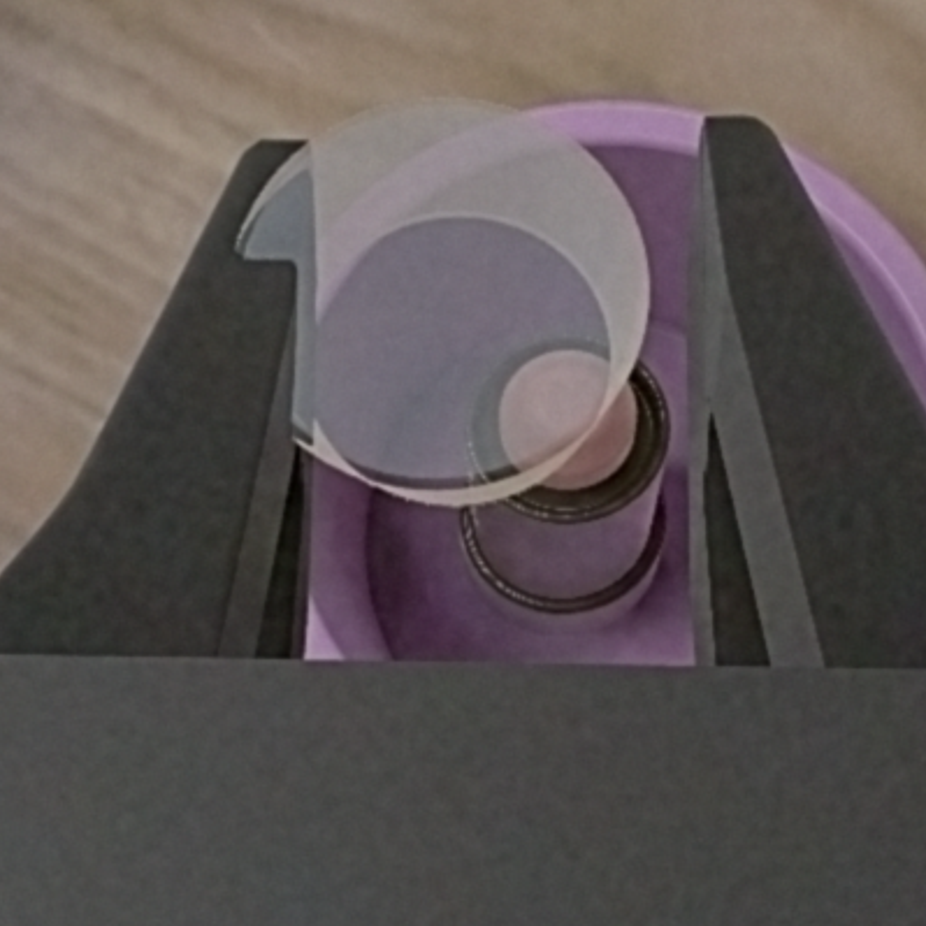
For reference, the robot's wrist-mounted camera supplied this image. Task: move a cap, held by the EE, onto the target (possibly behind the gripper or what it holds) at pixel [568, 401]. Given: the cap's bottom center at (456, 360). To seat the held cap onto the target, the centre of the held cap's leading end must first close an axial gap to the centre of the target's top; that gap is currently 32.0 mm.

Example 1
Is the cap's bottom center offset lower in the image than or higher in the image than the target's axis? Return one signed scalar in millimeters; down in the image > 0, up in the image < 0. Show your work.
Bottom at (456, 360), target at (568, 401)
Gap along the axis ≈ 32.0 mm
Pushed straight on, it lands at (460, 448)
Its miss has a component of 46.4 px down in the image
Scale that way ≈ 13.15 px/mm
Offset = 46.4 / 13.15 = 3.5 mm
=> 3.5
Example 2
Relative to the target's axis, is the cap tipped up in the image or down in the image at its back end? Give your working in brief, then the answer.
Bottom at (456, 360)
50 mm back along its center line: (455, 301)
If it were straight, that would be at (448, 153)
The difference has a component of 144.6 px down in the image
At about 19.33 px/mm, that's 144.6 / 19.33 = 7.5 mm
Its back end leans asin(7.5 / 50) = 9° that way, so its bottom points up in the image
=> Down
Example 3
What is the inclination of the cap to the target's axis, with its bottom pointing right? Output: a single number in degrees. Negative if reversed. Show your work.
Bottom at (456, 360)
50 mm back along its center line: (455, 301)
If it were straight, that would be at (448, 153)
The difference has a component of 6.8 px right
At about 19.91 px/mm, that's 6.8 / 19.91 = 0.3 mm
Its back end leans asin(0.3 / 50) = 0° that way
=> 0
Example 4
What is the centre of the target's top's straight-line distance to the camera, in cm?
24.1 cm
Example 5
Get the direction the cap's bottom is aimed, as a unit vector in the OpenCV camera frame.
[0.01, 0.16, 0.99]
